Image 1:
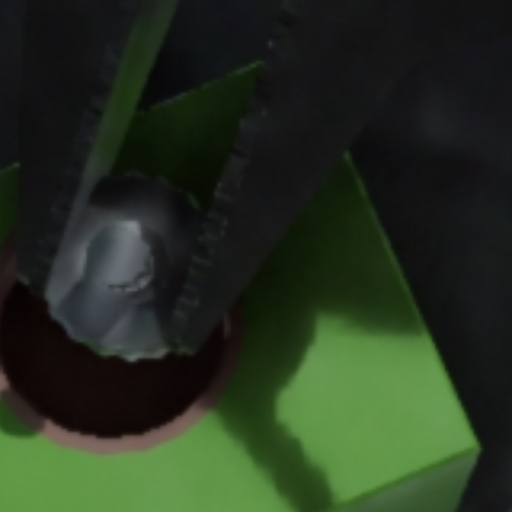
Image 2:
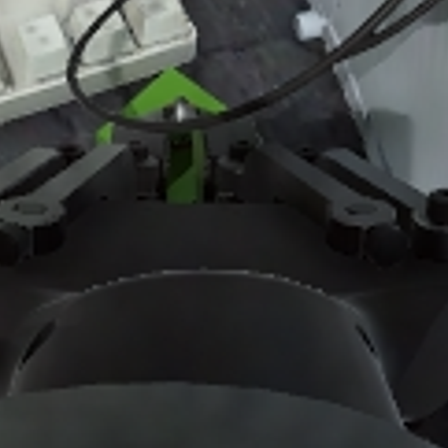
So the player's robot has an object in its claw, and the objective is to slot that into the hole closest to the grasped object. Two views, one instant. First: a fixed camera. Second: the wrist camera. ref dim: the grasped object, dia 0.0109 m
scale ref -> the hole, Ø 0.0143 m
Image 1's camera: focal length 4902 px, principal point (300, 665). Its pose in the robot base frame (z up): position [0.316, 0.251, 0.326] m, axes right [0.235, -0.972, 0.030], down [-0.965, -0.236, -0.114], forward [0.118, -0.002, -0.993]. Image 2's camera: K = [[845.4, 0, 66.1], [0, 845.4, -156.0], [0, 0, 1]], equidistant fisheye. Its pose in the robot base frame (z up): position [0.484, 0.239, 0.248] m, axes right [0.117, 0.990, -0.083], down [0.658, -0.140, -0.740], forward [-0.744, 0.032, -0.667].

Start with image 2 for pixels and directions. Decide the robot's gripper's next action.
Tilt the object's back end 9° to the near side, pivoting on its leading end. Move the object 3.0 mm to the far side. Then slide it straight in.
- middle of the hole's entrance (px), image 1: (110, 321)
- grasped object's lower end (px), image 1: (137, 270)
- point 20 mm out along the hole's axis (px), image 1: (107, 256)
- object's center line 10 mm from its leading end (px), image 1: (120, 259)
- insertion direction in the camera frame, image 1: [-0.03, 0.11, 0.99]
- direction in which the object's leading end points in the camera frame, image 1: [0.06, -0.01, 1.00]
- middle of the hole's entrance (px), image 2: (179, 125)
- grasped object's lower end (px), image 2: (178, 129)
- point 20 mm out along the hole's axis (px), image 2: (181, 89)
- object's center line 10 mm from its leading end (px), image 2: (180, 107)
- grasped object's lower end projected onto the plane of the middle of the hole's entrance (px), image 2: (178, 134)
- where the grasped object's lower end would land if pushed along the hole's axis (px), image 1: (137, 280)
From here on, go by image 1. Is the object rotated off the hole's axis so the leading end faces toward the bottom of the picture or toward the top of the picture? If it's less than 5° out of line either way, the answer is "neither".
up
